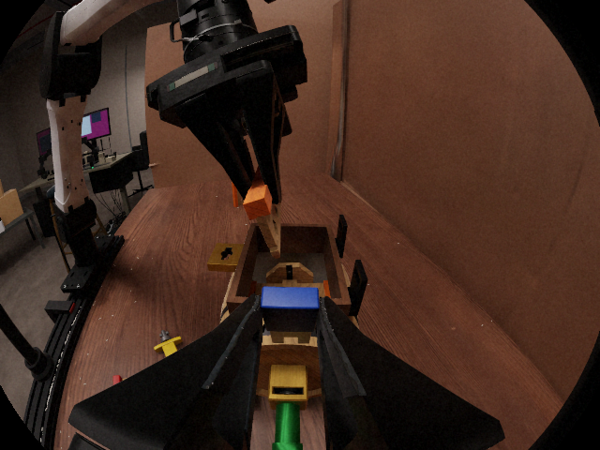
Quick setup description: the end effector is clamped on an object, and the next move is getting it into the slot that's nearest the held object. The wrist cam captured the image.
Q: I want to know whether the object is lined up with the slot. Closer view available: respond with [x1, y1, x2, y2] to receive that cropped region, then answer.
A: [160, 240, 370, 450]
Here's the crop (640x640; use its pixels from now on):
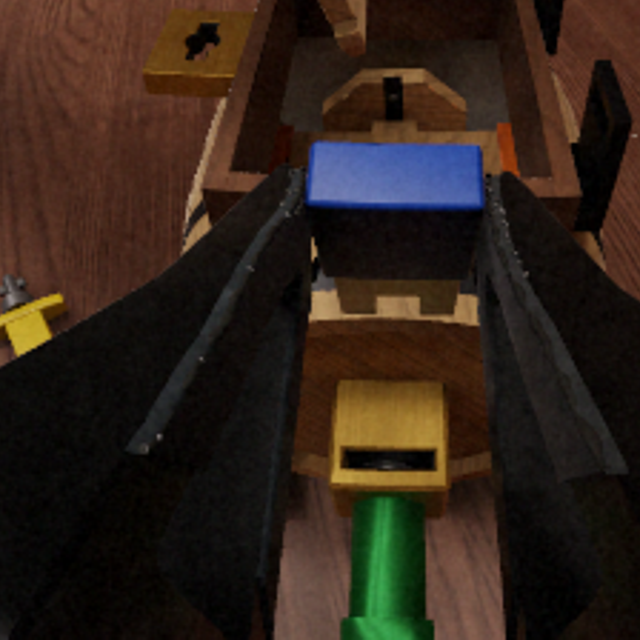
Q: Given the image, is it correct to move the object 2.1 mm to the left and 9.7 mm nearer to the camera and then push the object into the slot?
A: No. Swing the object's tail end 13° further from the camera, pivoting on its lower end. Then make that move, and push it straight in.
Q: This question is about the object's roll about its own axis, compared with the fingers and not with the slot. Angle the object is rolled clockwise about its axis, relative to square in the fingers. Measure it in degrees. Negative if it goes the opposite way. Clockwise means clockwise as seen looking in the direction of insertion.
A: -1
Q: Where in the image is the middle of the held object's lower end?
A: (397, 310)
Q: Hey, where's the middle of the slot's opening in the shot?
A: (389, 459)
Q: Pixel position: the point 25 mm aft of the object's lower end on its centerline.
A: (396, 257)
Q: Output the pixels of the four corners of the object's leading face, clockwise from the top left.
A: (346, 301), (450, 303), (450, 318), (345, 316)
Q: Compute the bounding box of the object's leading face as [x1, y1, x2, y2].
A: [345, 301, 450, 318]
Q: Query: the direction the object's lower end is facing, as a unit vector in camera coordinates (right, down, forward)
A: [-0.03, 0.74, 0.67]
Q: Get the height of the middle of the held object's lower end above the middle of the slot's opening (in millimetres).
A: 53.9
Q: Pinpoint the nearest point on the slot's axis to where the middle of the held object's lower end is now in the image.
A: (386, 355)
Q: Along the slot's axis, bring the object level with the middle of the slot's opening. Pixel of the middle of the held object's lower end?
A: (397, 423)
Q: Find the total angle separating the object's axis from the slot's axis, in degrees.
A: 13
